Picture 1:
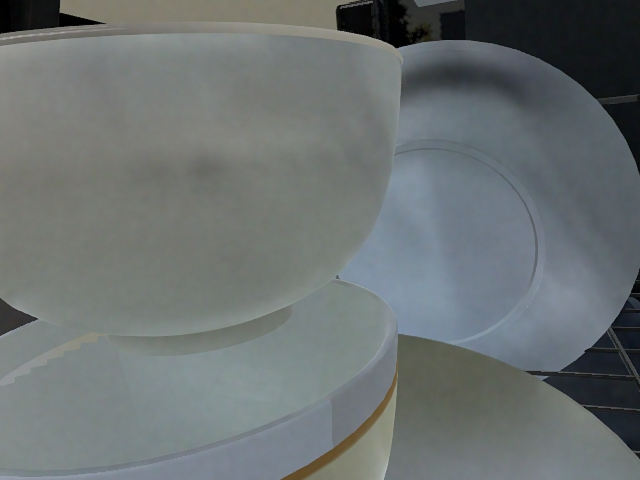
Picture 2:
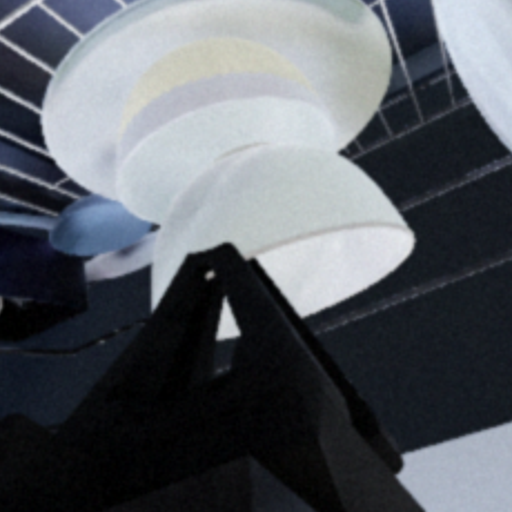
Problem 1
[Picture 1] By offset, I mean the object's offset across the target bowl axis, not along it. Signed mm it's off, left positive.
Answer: -7 mm

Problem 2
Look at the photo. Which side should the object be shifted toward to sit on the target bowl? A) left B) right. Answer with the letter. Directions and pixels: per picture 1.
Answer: A

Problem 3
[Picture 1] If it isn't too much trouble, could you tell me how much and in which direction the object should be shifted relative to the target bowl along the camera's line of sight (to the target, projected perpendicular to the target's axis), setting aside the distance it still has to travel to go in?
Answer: 3 mm toward the camera

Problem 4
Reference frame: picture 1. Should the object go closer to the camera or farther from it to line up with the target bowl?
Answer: Closer
